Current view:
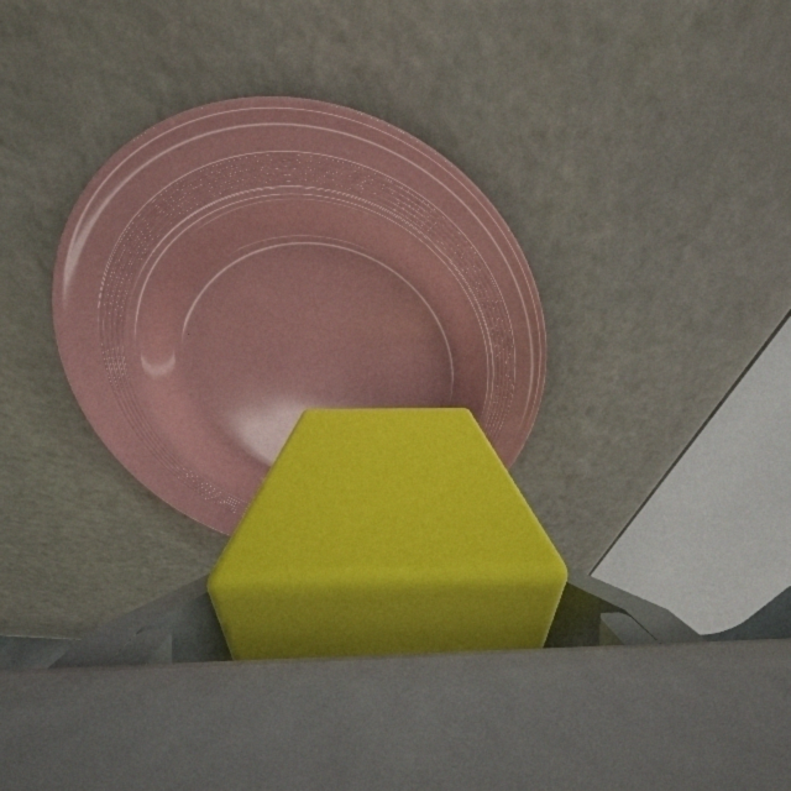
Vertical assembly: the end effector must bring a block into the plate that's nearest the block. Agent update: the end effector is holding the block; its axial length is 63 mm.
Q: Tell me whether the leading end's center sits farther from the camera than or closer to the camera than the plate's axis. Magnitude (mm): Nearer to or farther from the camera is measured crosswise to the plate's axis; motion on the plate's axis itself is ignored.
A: farther, 12 mm

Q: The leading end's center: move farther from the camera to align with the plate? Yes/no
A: no

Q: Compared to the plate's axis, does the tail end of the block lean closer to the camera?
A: yes

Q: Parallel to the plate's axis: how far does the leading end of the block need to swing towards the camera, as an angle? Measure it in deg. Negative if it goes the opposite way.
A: 3.3
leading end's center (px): (387, 475)
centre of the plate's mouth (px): (315, 404)
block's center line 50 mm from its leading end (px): (389, 610)
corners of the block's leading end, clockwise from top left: (303, 407), (468, 406), (453, 529), (319, 533)
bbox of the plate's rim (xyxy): [59, 109, 538, 551]
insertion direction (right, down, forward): [-0.03, -0.44, 0.90]
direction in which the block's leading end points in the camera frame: [-0.04, -0.39, 0.92]
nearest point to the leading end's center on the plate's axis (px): (300, 436)
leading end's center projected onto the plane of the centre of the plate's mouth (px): (386, 440)
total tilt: 3.3°
